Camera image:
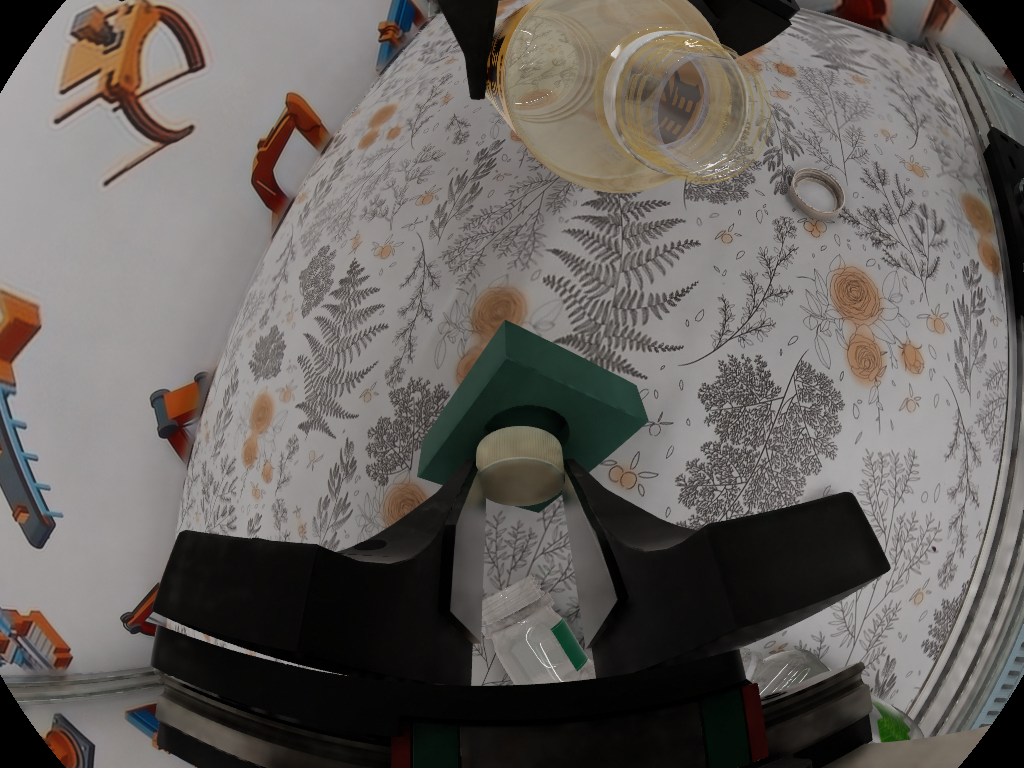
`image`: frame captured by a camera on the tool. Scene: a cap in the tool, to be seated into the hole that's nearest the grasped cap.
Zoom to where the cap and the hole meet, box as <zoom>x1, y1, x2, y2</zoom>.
<zoom>410, 350, 610, 550</zoom>
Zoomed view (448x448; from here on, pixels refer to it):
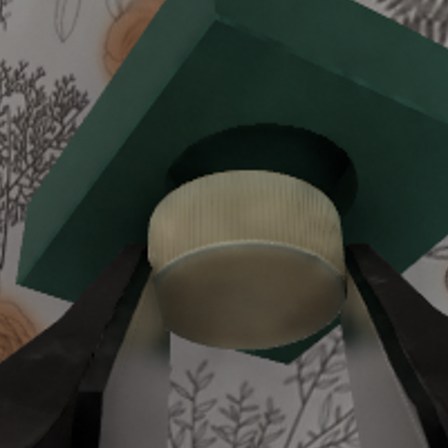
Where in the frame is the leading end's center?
(244, 232)
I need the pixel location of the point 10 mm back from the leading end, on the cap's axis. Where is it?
(246, 284)
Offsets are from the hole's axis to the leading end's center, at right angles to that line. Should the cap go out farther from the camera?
No
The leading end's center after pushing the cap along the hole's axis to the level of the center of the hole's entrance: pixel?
(243, 210)
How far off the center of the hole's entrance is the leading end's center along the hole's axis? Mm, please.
4.6 mm
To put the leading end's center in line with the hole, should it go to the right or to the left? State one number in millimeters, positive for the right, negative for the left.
+2.9
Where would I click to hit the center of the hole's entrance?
(260, 192)
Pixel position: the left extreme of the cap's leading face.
(149, 236)
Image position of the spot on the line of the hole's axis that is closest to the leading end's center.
(262, 214)
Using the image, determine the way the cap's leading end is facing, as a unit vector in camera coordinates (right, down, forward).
[-0.01, -0.68, 0.73]
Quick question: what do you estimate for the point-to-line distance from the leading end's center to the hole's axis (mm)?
5.1
